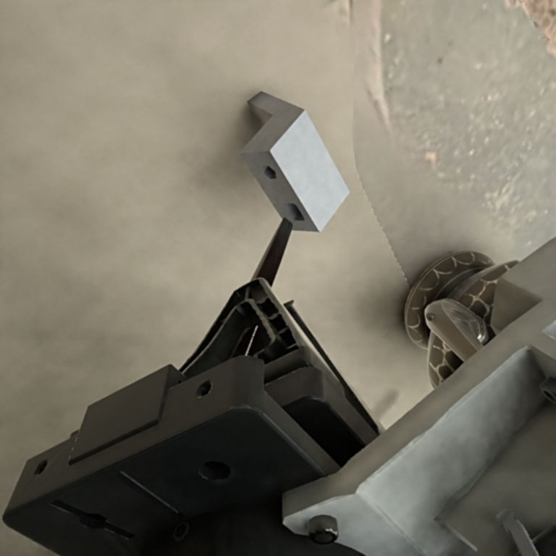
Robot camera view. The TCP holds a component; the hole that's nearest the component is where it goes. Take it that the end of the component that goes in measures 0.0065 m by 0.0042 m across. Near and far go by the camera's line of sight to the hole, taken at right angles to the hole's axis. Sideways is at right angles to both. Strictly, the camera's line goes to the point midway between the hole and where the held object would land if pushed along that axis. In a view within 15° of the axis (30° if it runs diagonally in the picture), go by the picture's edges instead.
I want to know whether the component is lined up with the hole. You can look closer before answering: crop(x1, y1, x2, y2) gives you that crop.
crop(220, 190, 320, 290)
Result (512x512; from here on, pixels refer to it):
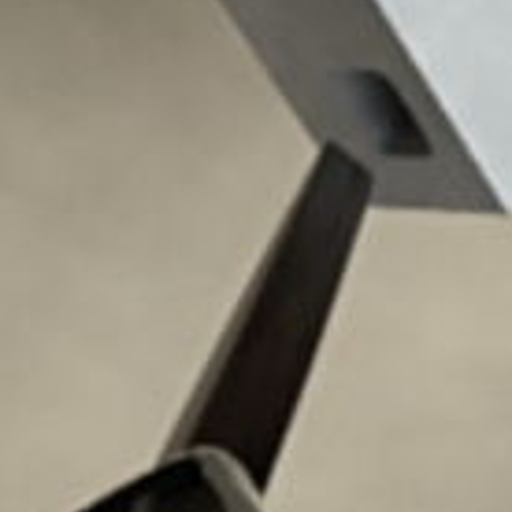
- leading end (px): x=350, y=158
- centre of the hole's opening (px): x=379, y=113
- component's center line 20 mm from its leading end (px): x=276, y=329
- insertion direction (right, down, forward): [0.55, -0.73, 0.41]
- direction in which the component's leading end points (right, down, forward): [0.31, -0.75, 0.59]
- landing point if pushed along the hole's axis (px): x=373, y=129
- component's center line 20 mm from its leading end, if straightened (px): x=218, y=326

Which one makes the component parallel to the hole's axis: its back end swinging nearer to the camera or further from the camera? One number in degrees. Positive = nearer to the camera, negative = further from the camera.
-13.1

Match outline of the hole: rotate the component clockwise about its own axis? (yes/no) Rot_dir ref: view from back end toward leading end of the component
yes

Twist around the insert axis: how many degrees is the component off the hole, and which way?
20.7°, counterclockwise

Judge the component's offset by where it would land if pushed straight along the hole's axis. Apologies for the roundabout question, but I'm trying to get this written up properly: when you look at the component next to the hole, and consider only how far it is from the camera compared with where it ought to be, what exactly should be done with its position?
Move it closer to the camera

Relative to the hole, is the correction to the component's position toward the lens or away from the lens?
Toward the lens
